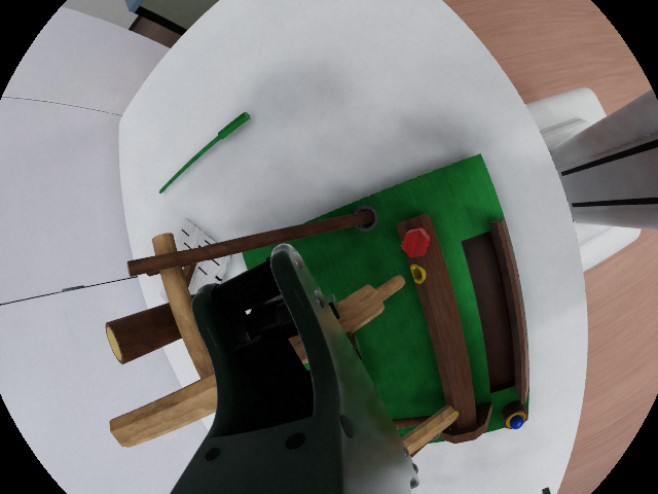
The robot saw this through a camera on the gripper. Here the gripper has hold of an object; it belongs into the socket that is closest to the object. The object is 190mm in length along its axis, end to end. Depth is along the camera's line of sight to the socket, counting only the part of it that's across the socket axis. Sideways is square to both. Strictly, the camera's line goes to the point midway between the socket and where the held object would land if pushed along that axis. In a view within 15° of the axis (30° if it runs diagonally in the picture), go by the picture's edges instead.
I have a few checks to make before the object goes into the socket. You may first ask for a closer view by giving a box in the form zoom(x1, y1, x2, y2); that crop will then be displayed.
zoom(340, 220, 450, 330)
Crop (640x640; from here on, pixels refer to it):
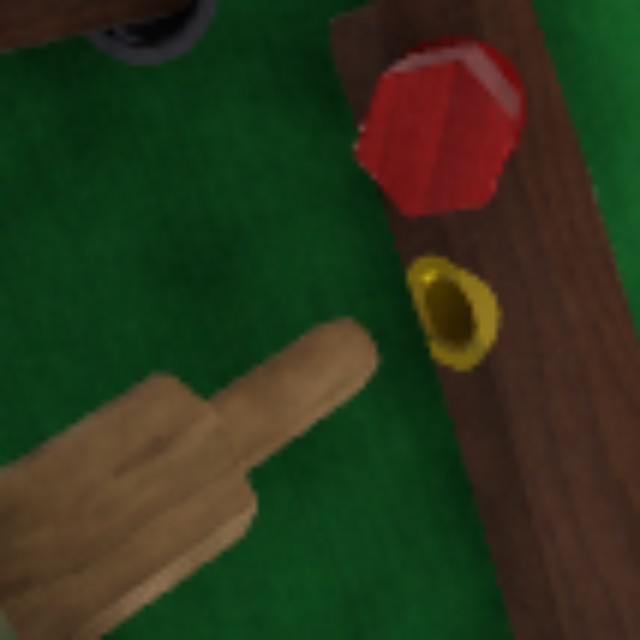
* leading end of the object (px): (358, 343)
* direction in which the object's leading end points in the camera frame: [0.82, -0.42, 0.39]
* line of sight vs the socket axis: 54 degrees
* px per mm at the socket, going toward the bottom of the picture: 8.7
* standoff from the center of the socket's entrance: 17.5 mm
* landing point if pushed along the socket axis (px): (476, 284)
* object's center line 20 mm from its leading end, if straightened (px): (202, 417)
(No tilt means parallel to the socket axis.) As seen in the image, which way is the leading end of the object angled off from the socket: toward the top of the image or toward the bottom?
top
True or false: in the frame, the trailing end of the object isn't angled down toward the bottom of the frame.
False
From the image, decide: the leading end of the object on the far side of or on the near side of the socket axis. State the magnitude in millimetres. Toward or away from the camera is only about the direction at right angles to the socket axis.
7.4 mm to the near side
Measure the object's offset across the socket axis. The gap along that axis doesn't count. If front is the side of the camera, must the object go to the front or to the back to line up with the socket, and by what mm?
To the back, 7.4 mm.
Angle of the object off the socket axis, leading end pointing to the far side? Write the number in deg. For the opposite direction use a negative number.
1
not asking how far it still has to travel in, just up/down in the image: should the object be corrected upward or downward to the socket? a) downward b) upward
a
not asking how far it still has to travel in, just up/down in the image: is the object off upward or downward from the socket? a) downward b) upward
b
